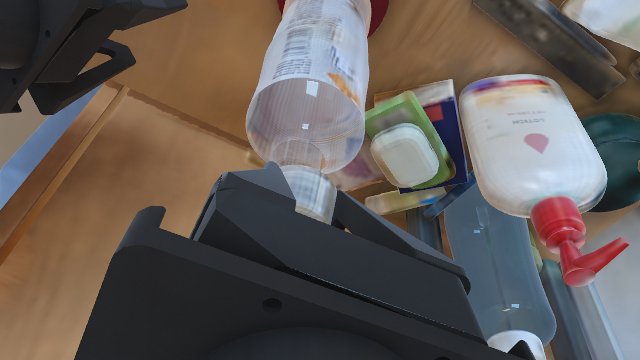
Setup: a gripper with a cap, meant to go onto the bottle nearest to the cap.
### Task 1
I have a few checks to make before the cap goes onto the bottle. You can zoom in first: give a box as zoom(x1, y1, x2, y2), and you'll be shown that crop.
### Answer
zoom(240, 130, 370, 260)
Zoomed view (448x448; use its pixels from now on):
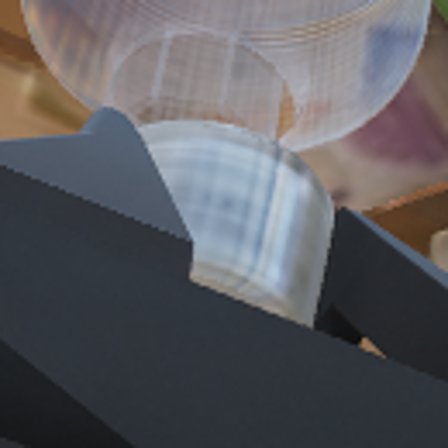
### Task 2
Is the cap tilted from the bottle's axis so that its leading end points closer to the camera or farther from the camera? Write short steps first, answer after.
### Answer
If it were straight, the cap would be seen about 42° from end-on
It's seen about 56° from end-on
Its tail end leans 56 - 42 = 14° farther from the camera, so its leading end points closer to the camera
Answer: closer
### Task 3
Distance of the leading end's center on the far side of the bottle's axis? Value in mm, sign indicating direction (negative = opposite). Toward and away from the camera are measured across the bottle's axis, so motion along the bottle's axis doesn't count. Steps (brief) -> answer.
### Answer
Leading end at (216, 186), bottle at (182, 168)
Gap along the axis ≈ 8.7 mm
Pushed straight on, it lands at (224, 139)
Its miss has a component of 35.7 px closer to the camera
Scale that way ≈ 6.01 px/mm
Offset = 35.7 / 6.01 = 5.9 mm
Answer: -5.9
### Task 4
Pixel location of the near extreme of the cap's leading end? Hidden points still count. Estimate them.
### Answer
(228, 119)
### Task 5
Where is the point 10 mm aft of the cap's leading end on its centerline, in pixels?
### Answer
(200, 255)
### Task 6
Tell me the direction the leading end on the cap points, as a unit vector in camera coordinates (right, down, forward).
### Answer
[0.16, -0.80, 0.58]
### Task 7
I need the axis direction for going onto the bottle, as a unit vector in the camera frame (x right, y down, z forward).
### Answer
[0.09, -0.65, 0.75]
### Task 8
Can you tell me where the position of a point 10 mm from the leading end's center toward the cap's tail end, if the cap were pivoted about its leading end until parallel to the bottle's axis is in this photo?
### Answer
(205, 243)
